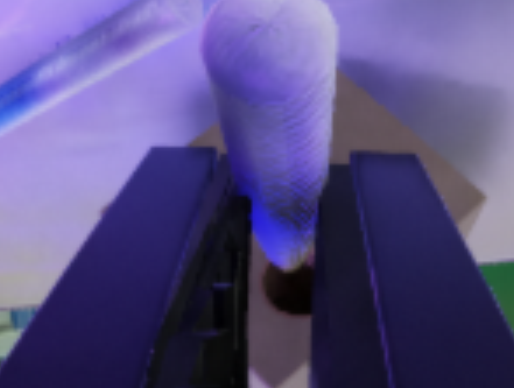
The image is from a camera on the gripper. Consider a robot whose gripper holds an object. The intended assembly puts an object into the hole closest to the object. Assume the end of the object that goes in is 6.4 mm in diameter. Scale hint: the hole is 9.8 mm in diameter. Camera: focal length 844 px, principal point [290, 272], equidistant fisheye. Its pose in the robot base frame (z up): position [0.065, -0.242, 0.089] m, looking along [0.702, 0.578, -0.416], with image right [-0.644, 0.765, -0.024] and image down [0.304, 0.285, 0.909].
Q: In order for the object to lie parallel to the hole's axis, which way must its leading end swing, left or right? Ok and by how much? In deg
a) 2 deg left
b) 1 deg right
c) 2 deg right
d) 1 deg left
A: a

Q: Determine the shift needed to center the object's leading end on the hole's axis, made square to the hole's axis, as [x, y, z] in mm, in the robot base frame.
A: [-1.1, 1.4, -0.8]

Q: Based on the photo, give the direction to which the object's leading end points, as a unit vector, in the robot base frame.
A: [0.74, 0.63, -0.23]

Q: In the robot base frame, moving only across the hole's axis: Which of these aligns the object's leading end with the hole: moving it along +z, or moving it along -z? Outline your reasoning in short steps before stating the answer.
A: Move right ≈ 1.7 mm, along [-0.60, 0.79, 0.09]
Move to the far side ≈ 1.0 mm, along [-0.06, 0.07, -1.00]
z: 1.7 × 0.09 + 1.0 × -1.0 = -0.8 mm
Final answer: -z

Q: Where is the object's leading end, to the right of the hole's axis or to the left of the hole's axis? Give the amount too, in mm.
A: Left, 1.7 mm

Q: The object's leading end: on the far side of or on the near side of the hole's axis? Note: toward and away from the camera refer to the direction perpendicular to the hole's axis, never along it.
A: Near side

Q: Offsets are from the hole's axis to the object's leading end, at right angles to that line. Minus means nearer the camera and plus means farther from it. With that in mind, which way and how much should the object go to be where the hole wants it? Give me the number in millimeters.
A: +1.0 mm

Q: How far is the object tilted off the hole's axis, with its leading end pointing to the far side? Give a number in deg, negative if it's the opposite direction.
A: 13

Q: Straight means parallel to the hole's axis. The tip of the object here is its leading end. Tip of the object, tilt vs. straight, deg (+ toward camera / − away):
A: -13°
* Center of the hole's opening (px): [298, 282]
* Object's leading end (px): [288, 260]
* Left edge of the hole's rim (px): [262, 277]
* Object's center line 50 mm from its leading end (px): [277, 109]
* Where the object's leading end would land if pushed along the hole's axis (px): [285, 287]
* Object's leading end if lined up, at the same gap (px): [302, 254]
